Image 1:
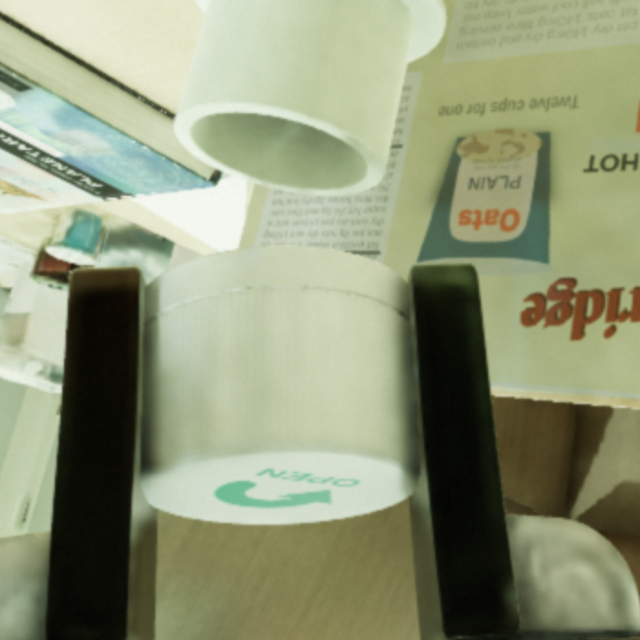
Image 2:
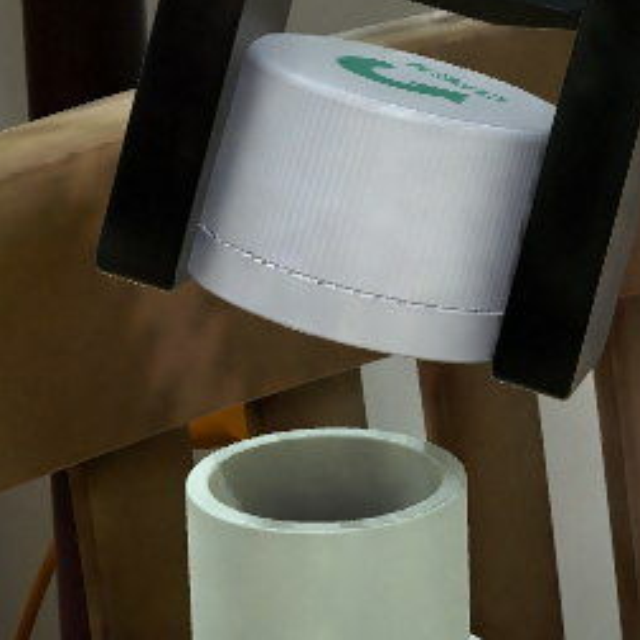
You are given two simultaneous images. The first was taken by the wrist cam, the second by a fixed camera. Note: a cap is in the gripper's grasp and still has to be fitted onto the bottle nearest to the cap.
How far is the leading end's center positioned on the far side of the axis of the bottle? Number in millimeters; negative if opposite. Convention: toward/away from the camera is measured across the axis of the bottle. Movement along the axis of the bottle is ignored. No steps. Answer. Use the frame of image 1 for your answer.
+2
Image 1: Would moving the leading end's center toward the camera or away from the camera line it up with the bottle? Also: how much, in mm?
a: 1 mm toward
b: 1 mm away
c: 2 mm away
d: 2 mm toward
d
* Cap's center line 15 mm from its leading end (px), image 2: (395, 142)
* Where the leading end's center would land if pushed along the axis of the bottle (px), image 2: (359, 487)
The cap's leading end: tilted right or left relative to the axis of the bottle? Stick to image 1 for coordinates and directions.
Left
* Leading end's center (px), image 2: (353, 305)
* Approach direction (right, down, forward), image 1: [0.21, -0.90, 0.37]
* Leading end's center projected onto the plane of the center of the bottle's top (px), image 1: (308, 166)
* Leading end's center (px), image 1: (276, 305)
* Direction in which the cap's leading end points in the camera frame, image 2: [-0.25, 0.95, 0.19]
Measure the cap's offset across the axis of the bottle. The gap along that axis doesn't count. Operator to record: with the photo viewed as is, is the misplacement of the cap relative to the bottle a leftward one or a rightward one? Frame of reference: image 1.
Rightward
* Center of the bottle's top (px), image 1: (278, 154)
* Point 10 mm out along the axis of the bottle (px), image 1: (259, 234)
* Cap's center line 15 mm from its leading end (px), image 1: (279, 437)
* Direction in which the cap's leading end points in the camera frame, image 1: [-0.03, -0.85, 0.52]
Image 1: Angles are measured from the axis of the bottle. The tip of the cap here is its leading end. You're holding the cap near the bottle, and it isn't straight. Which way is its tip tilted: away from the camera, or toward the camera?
away
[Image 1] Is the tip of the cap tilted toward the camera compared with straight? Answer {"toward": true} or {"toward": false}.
{"toward": false}
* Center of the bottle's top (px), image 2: (326, 476)
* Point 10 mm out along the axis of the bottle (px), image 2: (322, 371)
